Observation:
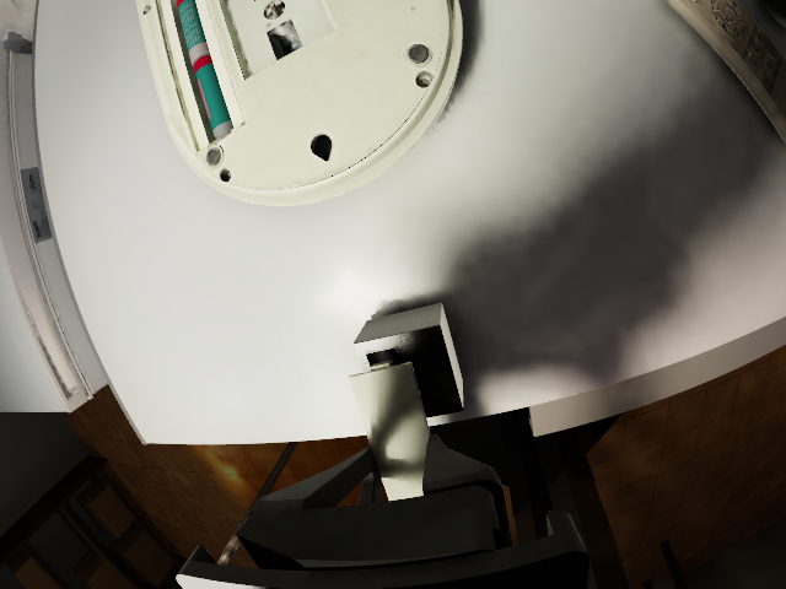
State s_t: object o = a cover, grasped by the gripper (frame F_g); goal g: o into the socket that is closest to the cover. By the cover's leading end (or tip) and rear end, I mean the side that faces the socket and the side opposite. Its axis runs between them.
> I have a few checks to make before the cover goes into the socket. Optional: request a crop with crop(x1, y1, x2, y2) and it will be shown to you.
crop(330, 310, 460, 440)
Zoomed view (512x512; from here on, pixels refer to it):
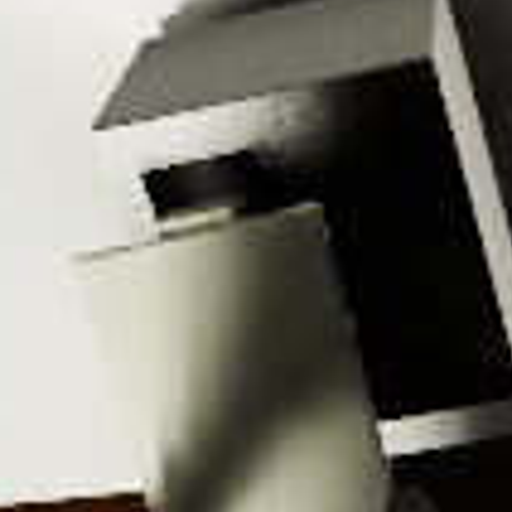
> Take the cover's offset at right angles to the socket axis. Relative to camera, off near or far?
Far
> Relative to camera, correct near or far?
Near
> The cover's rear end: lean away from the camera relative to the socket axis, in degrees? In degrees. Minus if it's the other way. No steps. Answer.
-13
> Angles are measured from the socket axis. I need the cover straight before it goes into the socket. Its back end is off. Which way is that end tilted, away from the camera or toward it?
Toward the camera.
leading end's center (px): (209, 214)
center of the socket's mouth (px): (209, 196)
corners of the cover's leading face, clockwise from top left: (167, 209), (243, 191), (250, 219), (175, 236)
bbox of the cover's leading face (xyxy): [167, 191, 250, 236]
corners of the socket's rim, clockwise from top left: (138, 172), (255, 148), (279, 220), (164, 242)
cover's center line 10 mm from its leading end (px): (198, 239)
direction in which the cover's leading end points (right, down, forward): [0.10, -0.09, 0.99]
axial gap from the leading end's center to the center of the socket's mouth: 1.0 mm
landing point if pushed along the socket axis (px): (210, 210)
